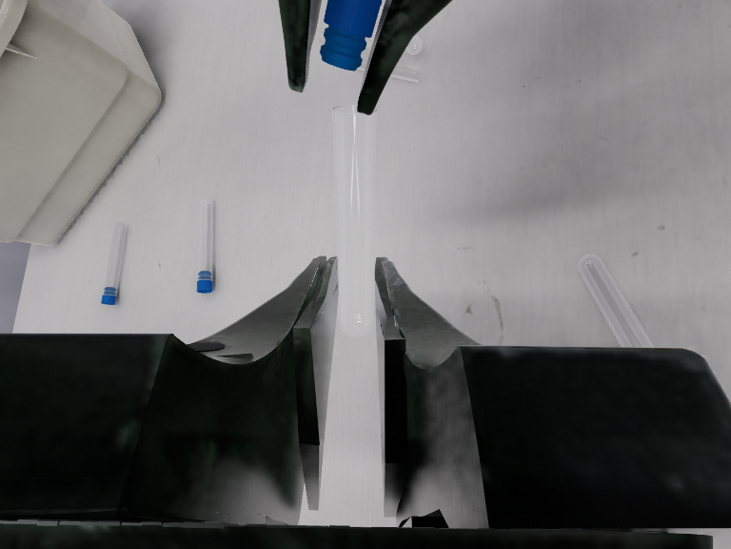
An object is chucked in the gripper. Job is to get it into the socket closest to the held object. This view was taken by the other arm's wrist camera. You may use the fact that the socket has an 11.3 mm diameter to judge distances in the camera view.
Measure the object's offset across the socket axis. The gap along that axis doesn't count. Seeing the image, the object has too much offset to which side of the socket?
The left
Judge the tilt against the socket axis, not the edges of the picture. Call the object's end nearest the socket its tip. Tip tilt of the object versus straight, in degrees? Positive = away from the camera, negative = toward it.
+2°
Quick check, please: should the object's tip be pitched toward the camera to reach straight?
Yes
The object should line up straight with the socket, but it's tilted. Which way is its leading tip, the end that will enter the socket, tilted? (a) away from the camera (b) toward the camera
a
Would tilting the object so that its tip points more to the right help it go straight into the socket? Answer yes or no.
yes
